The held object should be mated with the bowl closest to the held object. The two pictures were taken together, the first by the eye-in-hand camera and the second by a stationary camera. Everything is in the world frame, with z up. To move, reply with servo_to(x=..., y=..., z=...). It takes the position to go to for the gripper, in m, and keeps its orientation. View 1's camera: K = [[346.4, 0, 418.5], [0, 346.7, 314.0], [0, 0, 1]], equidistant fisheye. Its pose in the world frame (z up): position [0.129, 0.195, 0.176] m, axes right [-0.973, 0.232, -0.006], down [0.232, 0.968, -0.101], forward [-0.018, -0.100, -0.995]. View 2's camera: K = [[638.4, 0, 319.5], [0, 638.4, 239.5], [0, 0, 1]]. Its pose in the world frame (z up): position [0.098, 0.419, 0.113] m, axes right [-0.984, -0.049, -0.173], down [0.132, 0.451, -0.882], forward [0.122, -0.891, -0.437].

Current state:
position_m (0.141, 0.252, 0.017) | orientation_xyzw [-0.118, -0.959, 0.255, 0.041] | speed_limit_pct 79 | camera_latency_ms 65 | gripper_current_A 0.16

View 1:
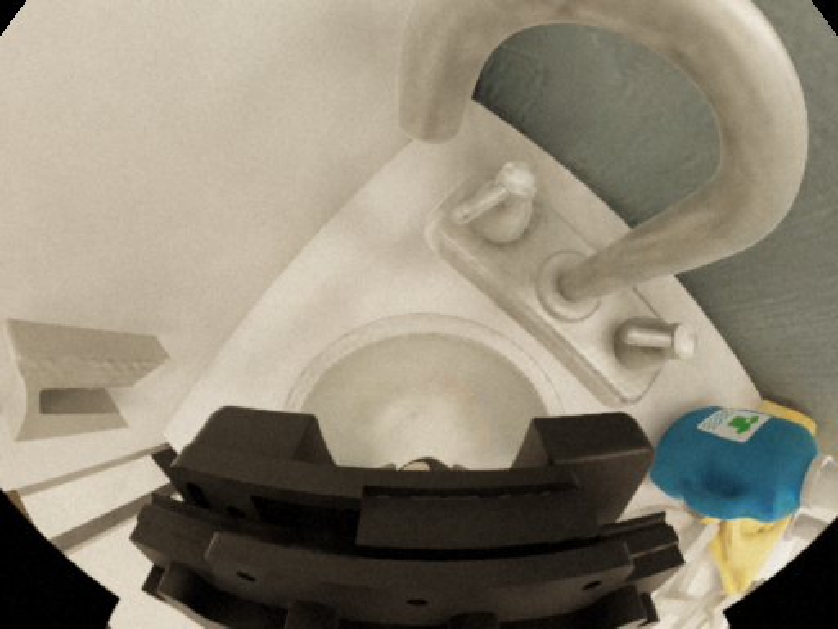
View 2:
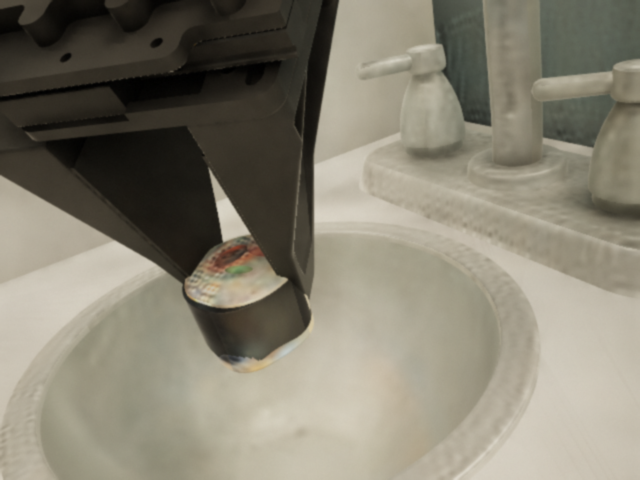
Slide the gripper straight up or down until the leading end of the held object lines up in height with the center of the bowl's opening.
servo_to(x=0.141, y=0.252, z=0.012)
